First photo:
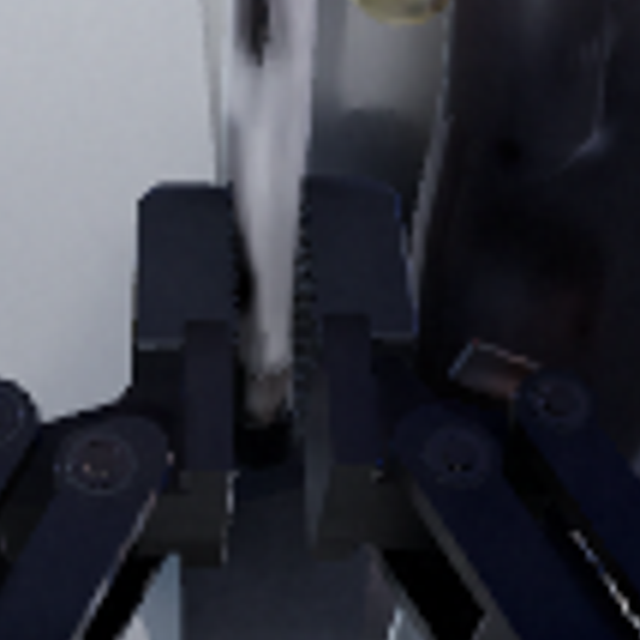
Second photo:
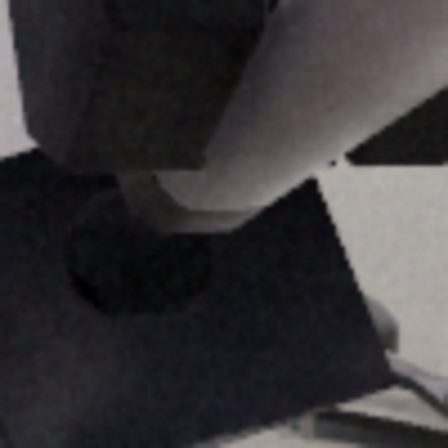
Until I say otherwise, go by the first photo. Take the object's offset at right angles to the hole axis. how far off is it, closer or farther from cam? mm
closer, 3.0 mm
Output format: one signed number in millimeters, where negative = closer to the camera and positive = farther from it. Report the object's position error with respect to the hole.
-3.0
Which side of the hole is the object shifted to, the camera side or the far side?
The camera side, 3.0 mm.
